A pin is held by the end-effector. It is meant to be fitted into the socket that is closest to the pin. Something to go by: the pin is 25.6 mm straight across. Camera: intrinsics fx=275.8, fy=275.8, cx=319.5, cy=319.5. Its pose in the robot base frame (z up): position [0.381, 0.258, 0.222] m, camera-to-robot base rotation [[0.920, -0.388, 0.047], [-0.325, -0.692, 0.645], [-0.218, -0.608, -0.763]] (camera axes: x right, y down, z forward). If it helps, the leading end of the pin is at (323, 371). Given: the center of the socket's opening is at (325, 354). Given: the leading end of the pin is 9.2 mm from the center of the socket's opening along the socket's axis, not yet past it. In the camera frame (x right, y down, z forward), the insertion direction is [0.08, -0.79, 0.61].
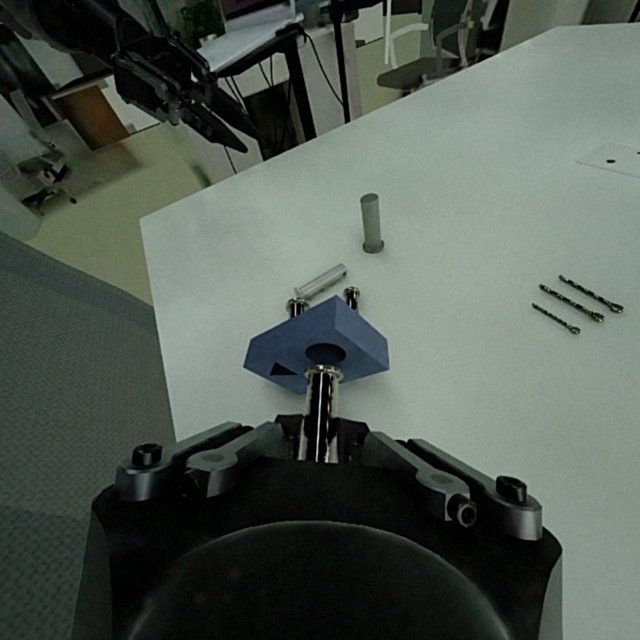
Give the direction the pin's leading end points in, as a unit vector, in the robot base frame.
[0.43, 0.89, 0.13]
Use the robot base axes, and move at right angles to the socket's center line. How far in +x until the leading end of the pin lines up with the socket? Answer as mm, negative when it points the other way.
+1.5
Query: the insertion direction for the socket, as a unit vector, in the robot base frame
[0.41, 0.91, 0.00]
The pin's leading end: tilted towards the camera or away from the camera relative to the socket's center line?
Towards
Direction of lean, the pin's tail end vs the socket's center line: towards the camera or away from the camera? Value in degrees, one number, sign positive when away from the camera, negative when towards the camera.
+8
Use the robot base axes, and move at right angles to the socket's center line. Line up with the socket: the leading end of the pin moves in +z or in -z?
+z
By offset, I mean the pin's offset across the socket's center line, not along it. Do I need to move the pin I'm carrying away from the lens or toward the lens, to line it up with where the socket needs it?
I need to move it toward the lens.
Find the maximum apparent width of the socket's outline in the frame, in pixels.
41
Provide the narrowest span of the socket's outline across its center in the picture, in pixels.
21
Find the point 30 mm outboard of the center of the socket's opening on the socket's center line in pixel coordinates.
(322, 397)
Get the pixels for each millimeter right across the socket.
1.5
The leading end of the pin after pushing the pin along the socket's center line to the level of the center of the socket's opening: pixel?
(324, 358)
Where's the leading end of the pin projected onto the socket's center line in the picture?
(324, 366)
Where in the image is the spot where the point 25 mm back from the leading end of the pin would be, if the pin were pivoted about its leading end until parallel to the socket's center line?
(321, 408)
